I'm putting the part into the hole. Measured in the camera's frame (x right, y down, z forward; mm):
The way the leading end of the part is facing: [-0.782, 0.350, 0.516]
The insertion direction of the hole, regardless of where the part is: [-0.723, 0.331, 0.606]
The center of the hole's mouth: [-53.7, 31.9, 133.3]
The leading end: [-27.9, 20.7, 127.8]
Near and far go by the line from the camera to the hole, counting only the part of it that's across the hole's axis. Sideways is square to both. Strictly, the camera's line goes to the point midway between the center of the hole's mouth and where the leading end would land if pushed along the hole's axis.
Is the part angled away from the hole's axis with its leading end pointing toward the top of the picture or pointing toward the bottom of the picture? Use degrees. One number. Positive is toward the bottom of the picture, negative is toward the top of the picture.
0

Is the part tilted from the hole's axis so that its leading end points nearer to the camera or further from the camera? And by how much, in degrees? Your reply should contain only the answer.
nearer, 6°

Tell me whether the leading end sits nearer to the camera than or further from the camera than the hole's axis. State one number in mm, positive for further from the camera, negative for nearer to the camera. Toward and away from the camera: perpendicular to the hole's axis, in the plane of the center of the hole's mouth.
13

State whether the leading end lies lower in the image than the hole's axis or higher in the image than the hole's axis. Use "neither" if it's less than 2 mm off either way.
neither
